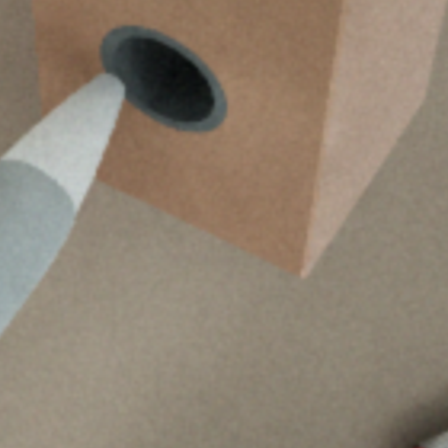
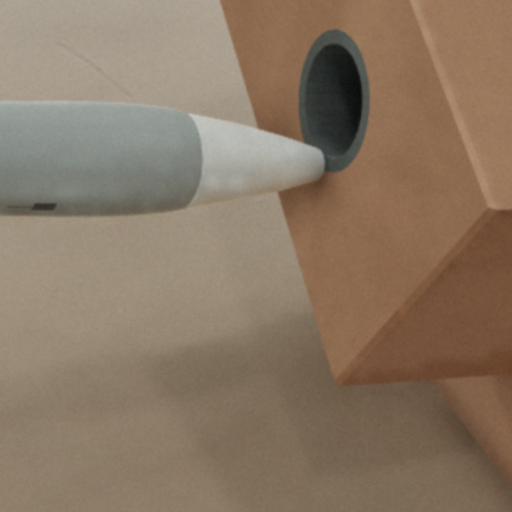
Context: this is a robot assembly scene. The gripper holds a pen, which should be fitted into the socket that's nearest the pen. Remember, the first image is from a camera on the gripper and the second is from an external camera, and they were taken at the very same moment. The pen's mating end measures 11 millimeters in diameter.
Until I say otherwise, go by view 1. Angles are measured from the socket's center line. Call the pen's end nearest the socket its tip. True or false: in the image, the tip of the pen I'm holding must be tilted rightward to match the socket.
True
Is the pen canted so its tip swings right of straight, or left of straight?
Left
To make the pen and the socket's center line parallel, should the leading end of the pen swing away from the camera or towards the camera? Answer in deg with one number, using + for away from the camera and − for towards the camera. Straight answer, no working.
-1
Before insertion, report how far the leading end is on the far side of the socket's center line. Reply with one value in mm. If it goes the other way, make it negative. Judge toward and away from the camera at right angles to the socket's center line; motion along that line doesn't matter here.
5.8
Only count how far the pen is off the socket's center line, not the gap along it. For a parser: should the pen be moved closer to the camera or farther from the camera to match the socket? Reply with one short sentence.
It should be moved closer to the camera.
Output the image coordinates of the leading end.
[111, 83]
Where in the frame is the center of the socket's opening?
[162, 80]
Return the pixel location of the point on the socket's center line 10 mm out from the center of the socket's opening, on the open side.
[109, 150]
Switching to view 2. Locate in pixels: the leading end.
[317, 164]
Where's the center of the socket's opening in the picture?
[332, 100]
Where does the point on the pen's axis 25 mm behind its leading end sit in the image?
[91, 160]
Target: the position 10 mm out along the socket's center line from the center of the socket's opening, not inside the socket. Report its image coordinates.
[244, 99]
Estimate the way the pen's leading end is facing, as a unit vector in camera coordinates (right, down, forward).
[0.87, 0.05, 0.48]
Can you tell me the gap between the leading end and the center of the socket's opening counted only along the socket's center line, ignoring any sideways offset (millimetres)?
0.3 mm
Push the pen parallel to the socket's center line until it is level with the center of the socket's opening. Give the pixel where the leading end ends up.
[319, 164]
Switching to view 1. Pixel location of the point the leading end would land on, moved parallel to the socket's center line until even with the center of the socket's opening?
[113, 81]
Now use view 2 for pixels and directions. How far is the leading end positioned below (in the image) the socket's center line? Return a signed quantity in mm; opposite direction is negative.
6.5
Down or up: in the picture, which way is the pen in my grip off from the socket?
down
